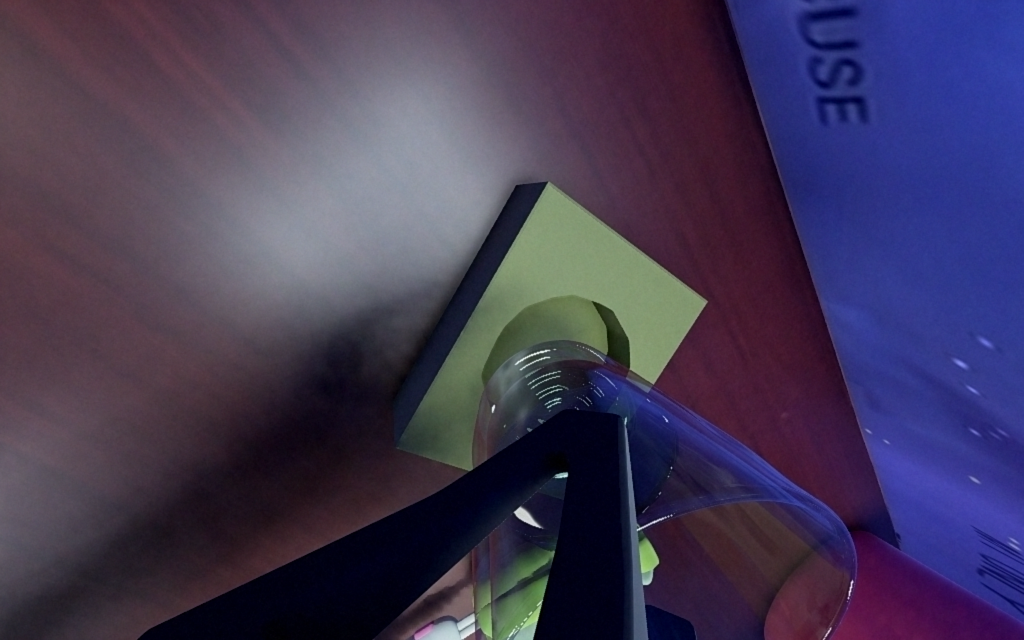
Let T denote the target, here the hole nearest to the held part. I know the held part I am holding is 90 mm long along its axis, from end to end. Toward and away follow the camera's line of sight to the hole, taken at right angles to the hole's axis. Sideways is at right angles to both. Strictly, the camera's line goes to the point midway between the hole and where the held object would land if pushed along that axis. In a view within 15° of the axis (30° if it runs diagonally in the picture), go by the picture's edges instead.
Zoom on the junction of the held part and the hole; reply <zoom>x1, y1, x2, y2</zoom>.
<zoom>340, 80, 900, 640</zoom>
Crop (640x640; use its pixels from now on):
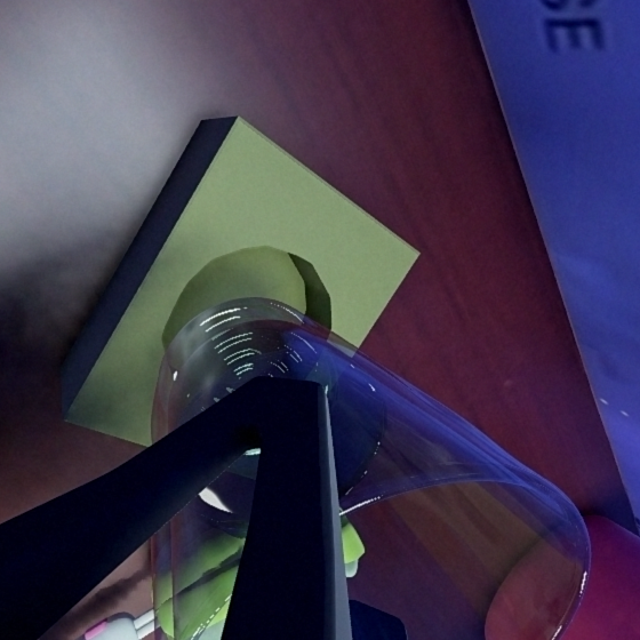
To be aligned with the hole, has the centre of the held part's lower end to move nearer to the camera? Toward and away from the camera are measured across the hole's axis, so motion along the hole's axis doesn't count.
Yes
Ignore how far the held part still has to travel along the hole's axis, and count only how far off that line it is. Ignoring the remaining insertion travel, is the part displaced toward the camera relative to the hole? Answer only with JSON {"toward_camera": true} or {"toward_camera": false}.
{"toward_camera": false}
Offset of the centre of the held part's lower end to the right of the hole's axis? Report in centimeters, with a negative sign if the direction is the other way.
-1.3
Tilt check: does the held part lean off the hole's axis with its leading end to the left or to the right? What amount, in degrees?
6° right
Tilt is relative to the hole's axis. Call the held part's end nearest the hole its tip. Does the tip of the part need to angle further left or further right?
Further left
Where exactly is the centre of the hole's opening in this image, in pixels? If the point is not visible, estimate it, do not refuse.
[252, 333]
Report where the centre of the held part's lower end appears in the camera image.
[241, 372]
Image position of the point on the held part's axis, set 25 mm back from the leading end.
[264, 416]
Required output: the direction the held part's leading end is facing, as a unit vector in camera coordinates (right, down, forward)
[-0.20, -0.34, 0.92]
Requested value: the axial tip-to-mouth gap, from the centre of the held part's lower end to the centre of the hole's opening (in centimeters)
0.7
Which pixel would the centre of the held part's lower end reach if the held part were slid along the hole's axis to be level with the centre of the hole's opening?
[234, 363]
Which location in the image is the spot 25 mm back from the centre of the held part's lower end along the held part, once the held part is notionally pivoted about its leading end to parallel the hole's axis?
[272, 412]
